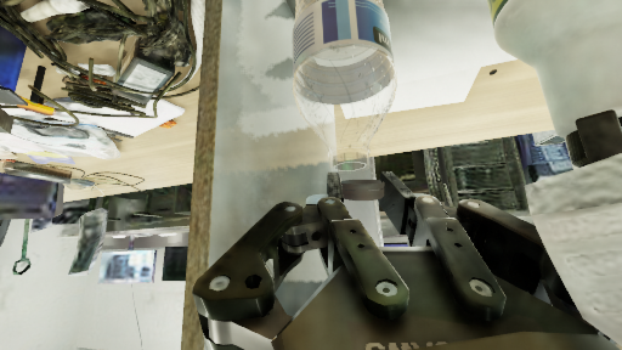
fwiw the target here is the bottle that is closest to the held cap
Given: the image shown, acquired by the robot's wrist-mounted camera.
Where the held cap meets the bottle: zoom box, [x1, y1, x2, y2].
[300, 100, 430, 230]
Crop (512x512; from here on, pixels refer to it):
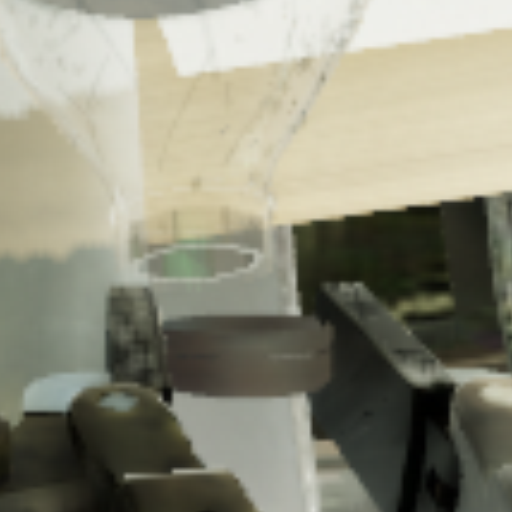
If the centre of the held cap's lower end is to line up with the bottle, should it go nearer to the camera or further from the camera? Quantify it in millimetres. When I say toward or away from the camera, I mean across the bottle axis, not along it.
Unclear from this view: probably between 5 mm nearer and 7 mm further. A closer look or another angle would help.
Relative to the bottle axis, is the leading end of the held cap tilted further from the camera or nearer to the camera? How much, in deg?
Nearer, 19 degrees
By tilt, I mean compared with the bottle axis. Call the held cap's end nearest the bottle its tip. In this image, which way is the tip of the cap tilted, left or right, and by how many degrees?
Right, 4 degrees
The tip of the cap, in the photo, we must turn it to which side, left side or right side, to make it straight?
left
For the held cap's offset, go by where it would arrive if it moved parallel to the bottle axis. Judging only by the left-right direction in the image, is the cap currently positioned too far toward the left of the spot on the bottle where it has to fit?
No
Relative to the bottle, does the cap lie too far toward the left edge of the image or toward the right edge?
It lies too far toward the right edge.
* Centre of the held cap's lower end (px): (241, 322)
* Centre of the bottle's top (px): (195, 264)
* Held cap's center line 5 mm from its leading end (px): (242, 355)
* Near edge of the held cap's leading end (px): (242, 333)
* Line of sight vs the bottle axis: 74 degrees
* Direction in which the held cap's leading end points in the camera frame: [-0.03, -1.00, -0.08]
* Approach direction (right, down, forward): [-0.04, -0.97, 0.25]
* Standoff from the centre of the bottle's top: 9 mm
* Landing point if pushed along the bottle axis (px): (236, 264)
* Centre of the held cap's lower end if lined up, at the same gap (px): (199, 322)
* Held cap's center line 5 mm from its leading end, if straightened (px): (244, 355)
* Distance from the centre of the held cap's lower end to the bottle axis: 7 mm
